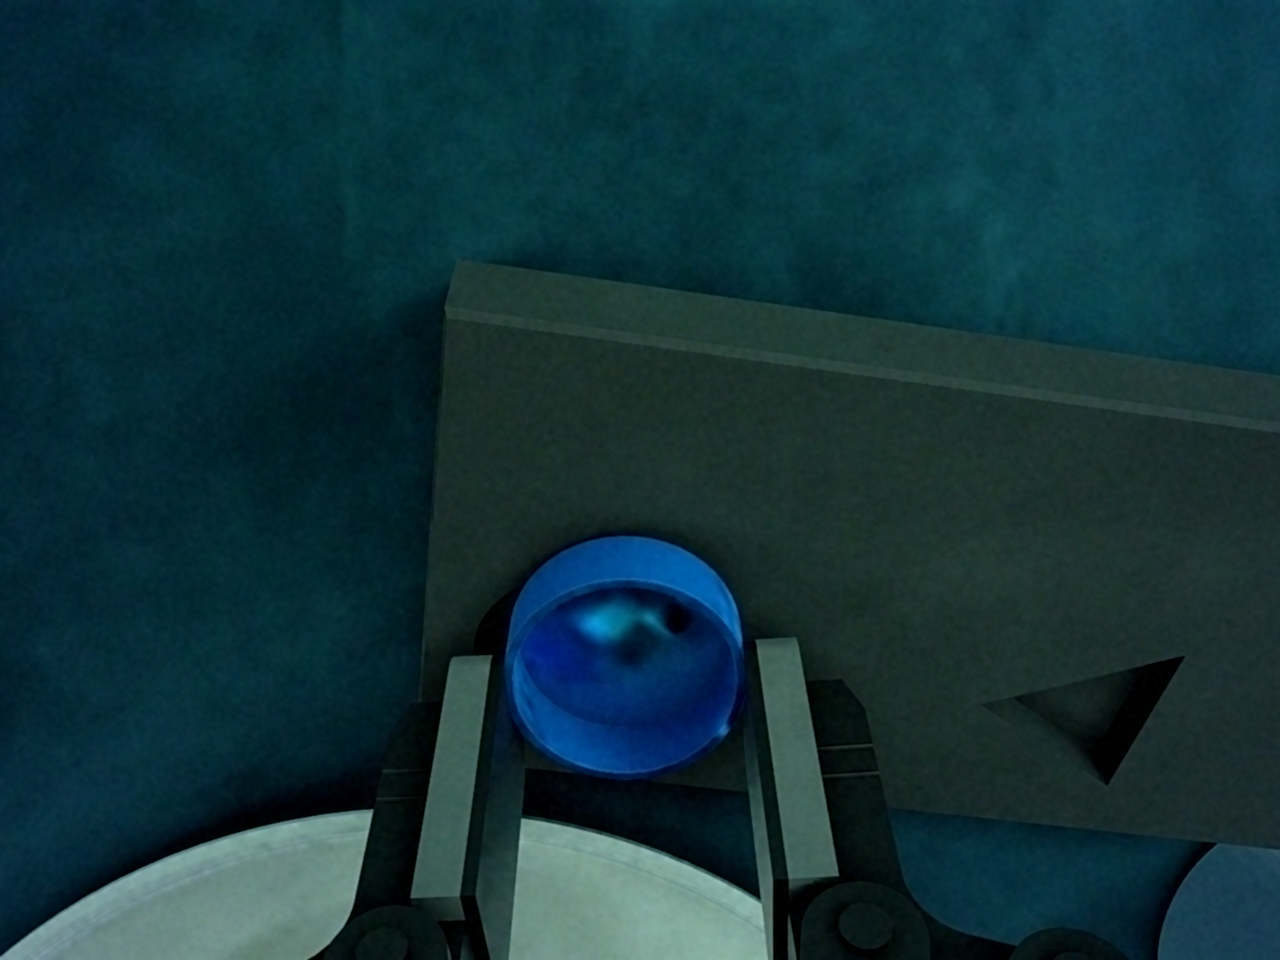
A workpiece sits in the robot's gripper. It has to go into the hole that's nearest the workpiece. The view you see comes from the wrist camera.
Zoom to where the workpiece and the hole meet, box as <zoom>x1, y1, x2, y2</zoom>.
<zoom>330, 300, 820, 790</zoom>
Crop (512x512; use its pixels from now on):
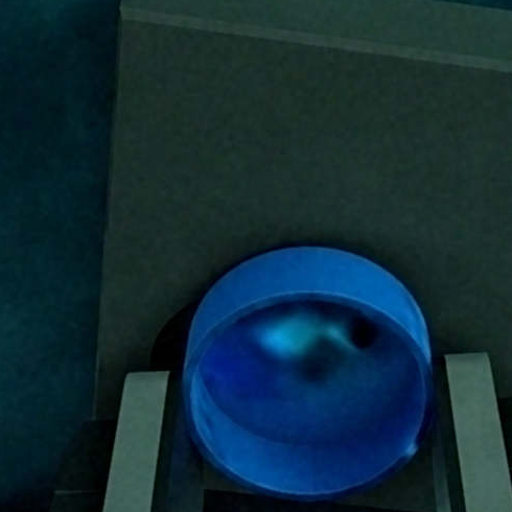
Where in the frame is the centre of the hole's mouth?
(273, 375)
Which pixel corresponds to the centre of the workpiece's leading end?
(308, 350)
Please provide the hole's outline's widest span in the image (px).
247 px
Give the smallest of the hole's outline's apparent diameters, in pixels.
172 px
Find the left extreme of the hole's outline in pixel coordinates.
(149, 369)
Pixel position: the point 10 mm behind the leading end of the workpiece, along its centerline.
(308, 397)
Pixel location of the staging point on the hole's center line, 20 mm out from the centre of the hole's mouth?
(266, 495)
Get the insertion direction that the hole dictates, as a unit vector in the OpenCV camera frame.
[0.01, -0.62, 0.79]
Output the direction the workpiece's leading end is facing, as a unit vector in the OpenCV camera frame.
[-0.01, -0.44, 0.90]
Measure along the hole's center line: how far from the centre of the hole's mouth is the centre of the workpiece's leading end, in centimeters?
0.52 cm
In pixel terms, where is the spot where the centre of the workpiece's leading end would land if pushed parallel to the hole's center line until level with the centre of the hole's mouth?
(309, 321)
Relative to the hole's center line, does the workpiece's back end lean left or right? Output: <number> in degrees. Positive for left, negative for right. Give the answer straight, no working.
-1
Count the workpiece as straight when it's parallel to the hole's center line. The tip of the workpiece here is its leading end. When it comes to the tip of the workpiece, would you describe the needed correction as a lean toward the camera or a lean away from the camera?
Toward
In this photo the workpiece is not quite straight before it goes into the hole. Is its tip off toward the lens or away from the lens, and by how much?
Away from the lens, 12°
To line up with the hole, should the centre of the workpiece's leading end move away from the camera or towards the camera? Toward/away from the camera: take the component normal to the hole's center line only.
away
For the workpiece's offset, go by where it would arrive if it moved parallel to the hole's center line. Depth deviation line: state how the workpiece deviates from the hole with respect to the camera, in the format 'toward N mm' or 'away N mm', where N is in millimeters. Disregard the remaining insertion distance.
toward 10.1 mm
